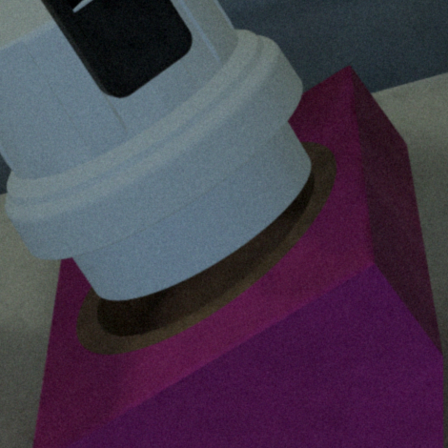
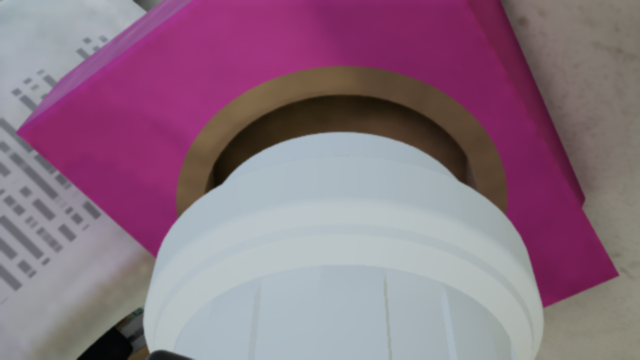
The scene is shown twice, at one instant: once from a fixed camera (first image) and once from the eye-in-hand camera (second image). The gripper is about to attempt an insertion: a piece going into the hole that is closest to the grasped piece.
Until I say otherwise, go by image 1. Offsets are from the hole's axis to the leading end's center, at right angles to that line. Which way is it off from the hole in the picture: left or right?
Right

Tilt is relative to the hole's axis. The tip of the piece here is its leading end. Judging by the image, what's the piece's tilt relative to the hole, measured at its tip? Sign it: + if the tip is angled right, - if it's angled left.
-4.8°

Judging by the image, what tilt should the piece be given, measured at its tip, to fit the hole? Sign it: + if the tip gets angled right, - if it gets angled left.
4.8°

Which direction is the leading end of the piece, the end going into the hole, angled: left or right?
left

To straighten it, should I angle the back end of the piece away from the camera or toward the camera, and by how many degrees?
Toward the camera, 2.9 degrees

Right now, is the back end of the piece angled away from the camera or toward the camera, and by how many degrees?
Away from the camera, 2.9 degrees

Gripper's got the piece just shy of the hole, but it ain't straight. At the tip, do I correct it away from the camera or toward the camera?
Away

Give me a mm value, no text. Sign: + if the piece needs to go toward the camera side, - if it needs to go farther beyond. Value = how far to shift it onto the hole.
1.7

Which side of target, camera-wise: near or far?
Far.

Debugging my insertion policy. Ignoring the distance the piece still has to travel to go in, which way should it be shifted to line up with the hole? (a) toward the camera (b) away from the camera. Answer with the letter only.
a
